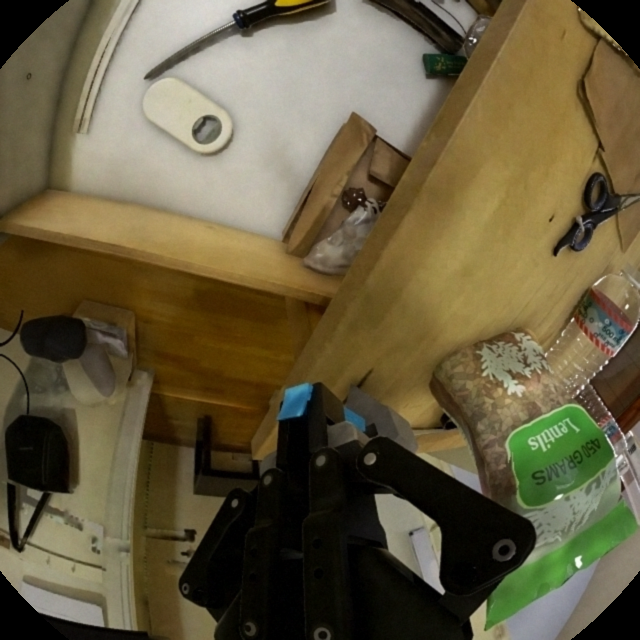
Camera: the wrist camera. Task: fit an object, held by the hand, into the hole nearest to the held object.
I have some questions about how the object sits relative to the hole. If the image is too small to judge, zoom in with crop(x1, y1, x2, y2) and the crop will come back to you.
crop(310, 380, 410, 480)
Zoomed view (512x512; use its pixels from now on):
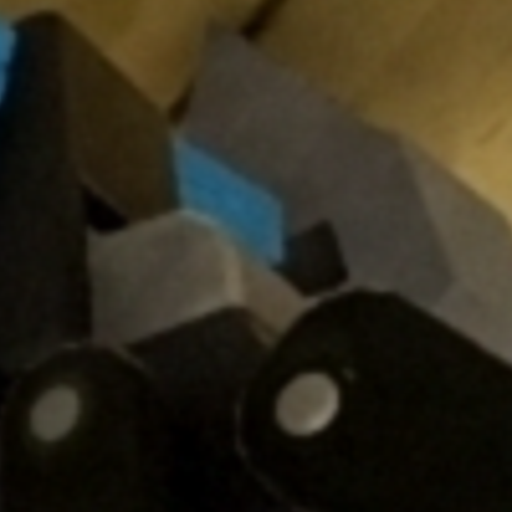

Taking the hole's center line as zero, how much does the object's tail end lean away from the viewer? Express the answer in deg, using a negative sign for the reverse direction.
-1

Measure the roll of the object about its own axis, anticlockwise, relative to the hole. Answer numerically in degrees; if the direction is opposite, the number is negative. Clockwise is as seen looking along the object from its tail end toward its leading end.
-14

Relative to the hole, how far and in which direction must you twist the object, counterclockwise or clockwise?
Twist it 14° counterclockwise.

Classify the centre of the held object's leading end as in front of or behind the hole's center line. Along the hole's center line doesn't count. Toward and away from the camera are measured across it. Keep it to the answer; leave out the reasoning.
behind

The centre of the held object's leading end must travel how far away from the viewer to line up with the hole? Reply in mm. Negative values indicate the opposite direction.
-2.7
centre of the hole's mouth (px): (290,272)
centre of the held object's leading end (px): (232,243)
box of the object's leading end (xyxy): [182, 199, 286, 286]
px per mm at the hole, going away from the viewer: 7.1
